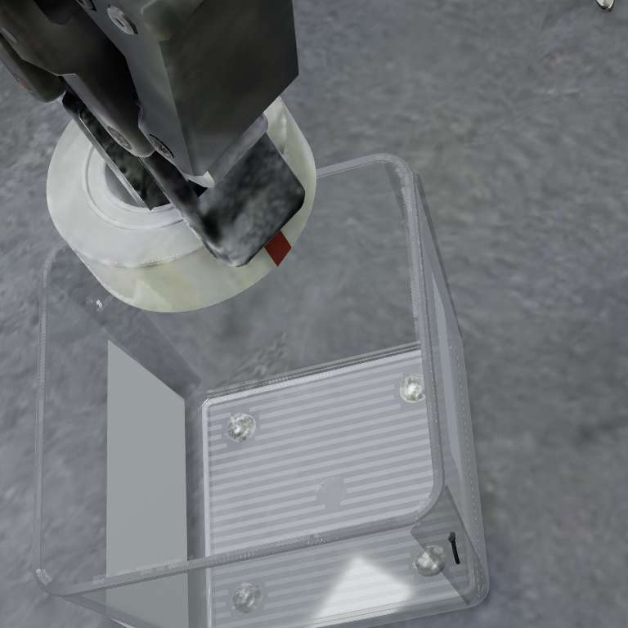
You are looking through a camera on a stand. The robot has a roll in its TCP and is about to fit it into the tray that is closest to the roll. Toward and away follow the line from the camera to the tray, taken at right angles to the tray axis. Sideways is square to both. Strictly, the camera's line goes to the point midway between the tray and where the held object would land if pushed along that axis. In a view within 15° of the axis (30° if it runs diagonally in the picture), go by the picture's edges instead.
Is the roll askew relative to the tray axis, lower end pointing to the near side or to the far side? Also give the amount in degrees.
Near side, 0.7 deg

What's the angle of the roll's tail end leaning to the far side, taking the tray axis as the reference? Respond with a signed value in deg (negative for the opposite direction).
+0.7
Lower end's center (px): (200,206)
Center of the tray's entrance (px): (224,366)
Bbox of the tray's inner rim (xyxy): [39, 154, 434, 591]
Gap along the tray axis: 54 mm
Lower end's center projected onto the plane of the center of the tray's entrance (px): (292,328)
